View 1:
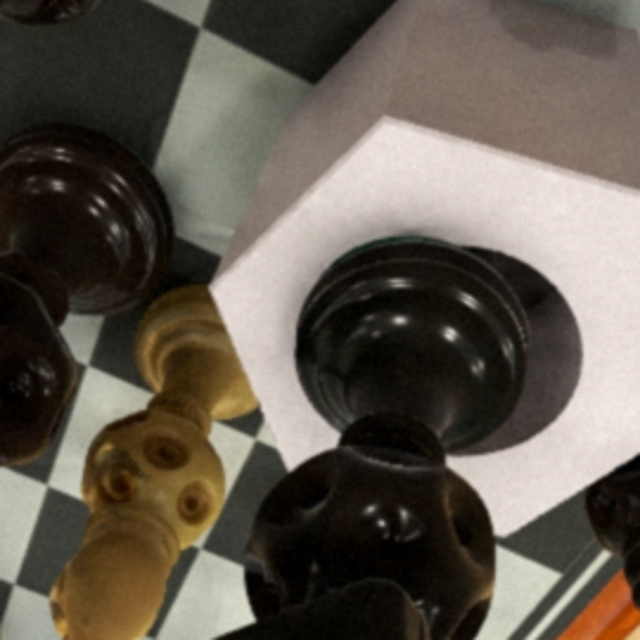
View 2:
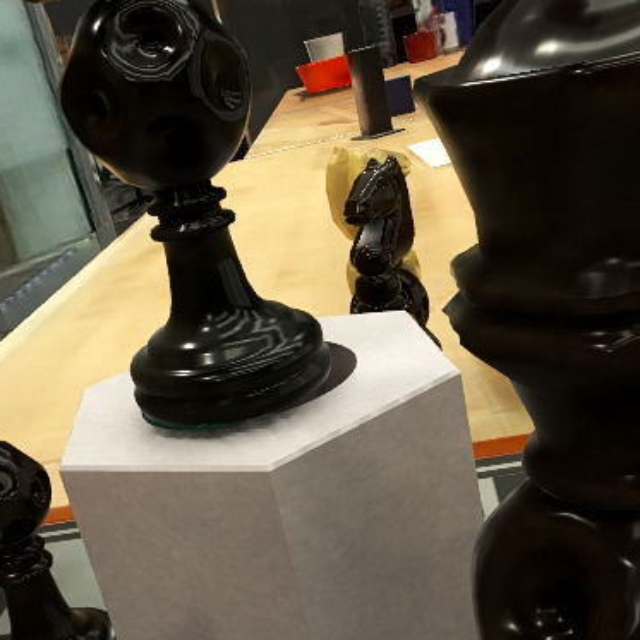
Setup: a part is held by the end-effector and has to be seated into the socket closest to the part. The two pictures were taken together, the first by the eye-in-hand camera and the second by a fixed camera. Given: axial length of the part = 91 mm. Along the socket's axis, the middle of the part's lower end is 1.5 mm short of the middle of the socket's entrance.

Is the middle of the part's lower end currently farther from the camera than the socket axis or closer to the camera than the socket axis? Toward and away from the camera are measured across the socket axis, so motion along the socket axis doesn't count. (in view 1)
Closer

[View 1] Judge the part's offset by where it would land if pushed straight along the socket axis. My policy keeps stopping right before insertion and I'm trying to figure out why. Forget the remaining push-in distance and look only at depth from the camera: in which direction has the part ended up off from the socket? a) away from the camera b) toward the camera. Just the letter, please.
b

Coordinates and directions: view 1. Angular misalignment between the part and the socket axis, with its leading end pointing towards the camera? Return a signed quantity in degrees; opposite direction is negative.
0

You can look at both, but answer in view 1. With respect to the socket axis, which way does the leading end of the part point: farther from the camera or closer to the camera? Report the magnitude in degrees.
0 degrees

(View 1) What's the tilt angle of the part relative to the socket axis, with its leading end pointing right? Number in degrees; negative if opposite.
0

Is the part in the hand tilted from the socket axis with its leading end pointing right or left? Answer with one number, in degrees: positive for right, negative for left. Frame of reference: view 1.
0

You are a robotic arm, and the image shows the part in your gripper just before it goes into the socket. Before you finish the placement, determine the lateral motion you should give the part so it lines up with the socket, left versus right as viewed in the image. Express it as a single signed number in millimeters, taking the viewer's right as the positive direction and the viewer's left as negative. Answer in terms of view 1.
+6 mm

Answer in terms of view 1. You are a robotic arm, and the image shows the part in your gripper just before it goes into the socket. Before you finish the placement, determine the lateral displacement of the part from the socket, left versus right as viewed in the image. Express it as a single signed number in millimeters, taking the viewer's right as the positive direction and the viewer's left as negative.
-6 mm
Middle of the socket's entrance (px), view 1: [452, 358]
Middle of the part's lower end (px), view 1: [412, 338]
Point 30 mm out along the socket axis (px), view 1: [433, 498]
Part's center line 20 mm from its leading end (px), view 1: [396, 425]
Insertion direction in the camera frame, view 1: [0.12, -0.67, 0.73]
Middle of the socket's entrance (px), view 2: [250, 379]
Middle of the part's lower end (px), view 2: [235, 387]
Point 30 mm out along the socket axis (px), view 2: [205, 200]
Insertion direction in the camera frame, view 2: [0.22, 0.90, 0.36]
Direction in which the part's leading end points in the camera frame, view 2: [0.23, 0.90, 0.36]
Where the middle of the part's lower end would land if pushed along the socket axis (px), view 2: [238, 396]
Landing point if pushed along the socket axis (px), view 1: [413, 332]
